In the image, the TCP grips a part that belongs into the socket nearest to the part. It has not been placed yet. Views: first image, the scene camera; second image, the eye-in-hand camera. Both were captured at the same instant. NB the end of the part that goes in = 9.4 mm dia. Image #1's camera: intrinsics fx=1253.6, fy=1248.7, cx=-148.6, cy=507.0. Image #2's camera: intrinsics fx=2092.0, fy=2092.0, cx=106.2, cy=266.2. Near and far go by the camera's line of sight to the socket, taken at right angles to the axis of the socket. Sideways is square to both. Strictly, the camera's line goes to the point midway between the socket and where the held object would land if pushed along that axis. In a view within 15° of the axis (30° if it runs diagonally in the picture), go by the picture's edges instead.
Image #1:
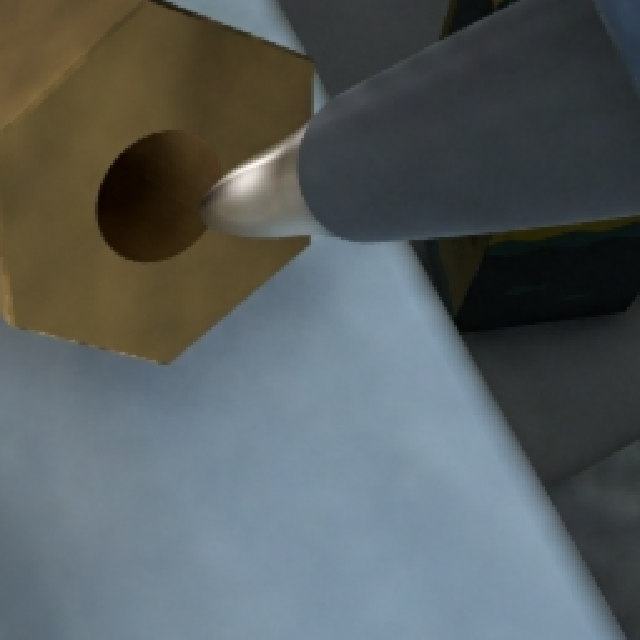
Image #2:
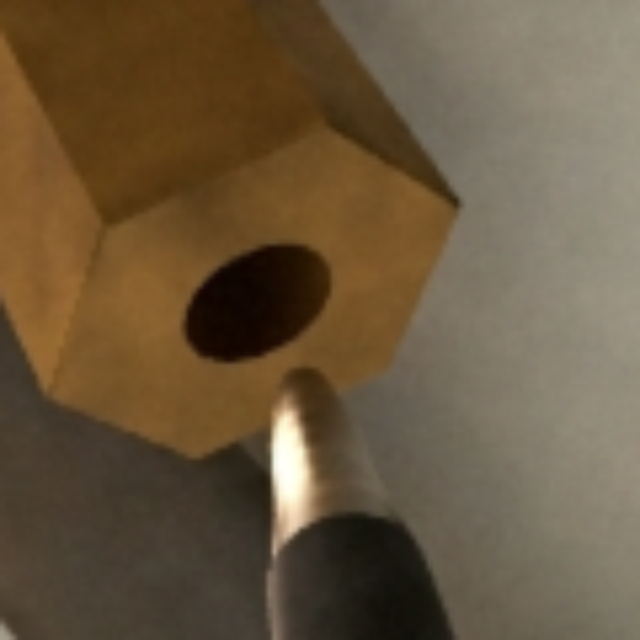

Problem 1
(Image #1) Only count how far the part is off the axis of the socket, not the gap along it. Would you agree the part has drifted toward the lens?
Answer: Yes
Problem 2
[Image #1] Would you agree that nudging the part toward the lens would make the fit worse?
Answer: Yes
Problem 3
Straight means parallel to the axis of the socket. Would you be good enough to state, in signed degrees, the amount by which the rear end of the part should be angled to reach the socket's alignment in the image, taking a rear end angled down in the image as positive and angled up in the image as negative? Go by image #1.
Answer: +18°
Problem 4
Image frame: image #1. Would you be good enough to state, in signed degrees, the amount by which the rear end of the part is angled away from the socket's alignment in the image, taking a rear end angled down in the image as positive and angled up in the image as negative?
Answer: -18°
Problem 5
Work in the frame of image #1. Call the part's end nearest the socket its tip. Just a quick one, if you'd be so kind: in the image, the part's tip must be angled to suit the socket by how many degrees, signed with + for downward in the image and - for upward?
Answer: -18°
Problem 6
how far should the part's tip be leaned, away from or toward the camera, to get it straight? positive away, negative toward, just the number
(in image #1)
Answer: -18°
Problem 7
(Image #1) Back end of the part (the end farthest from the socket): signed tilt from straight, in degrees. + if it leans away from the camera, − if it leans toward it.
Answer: -18°
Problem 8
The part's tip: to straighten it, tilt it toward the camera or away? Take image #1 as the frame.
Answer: Toward, by 18°.
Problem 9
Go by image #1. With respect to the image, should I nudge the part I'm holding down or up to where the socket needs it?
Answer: down
